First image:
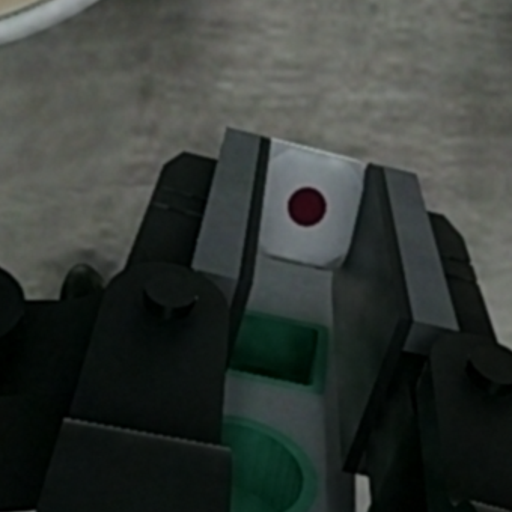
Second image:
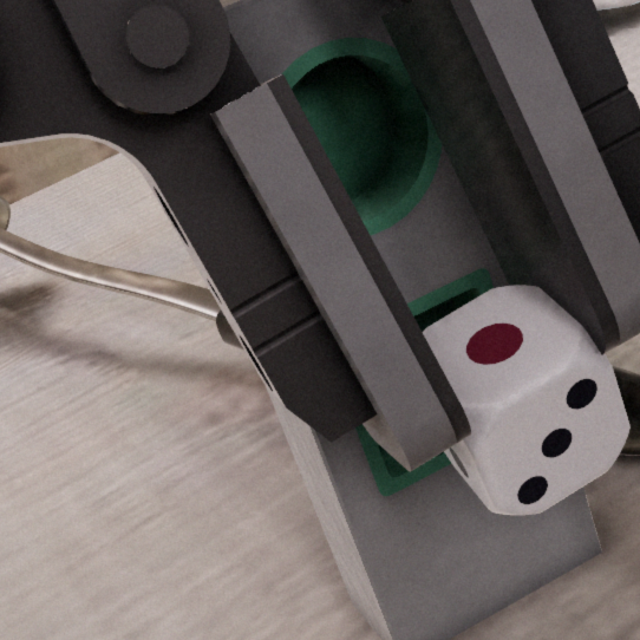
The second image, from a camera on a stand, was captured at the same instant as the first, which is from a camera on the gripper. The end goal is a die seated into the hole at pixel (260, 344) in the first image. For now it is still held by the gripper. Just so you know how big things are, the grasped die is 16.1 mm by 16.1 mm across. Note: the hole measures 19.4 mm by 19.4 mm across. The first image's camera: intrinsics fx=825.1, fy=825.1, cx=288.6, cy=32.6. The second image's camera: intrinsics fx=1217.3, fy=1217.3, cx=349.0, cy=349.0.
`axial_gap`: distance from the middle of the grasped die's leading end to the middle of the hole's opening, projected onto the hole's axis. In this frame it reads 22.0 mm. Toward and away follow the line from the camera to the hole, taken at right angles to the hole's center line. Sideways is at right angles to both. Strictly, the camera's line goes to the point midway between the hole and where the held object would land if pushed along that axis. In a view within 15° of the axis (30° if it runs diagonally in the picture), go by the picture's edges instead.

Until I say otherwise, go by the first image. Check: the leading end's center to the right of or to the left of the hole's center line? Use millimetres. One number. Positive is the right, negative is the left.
1.6

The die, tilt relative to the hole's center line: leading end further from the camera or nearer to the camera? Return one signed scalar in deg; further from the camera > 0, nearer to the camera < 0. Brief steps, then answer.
If it were straight, the die would be seen about 68° from end-on
It's seen about 81° from end-on
Its tail end leans 81 - 68 = 13° further from the camera, so its leading end points nearer to the camera
So: -13

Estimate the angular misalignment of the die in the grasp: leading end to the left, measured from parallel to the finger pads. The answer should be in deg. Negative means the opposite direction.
0

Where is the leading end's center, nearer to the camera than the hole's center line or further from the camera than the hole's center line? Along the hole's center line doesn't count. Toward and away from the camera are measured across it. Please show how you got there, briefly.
The first image: leading end at (287, 251), hole at (260, 344)
The second image: leading end at (478, 360), hole at (434, 383)
Let g be the gap along the axis, d the offset away from the first image's camera, and s the offset to the right in the first image
s ≈ 1.6 mm
In the first image it looks 13.9 mm out along the axis: 0.88 g + 0.47 d = 13.9
In the second image it looks -4.8 mm across the axis (down is positive): 0.52 d + 0.85 s = -4.8
Solving: g = 22.1 mm, d = -11.8 mm
So: nearer

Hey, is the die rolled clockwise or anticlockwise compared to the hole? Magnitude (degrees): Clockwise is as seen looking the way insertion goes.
anticlockwise, 8°
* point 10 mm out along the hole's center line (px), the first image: (270, 289)
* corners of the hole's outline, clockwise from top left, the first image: (214, 307), (318, 329), (312, 387), (194, 361)
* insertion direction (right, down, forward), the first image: [-0.18, 0.98, 0.13]
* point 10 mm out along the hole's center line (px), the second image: (470, 408)
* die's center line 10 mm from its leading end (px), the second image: (525, 409)
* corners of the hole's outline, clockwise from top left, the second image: (343, 350), (478, 284), (517, 414), (390, 480)
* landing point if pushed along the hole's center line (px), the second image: (394, 309)
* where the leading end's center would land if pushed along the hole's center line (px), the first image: (262, 383)
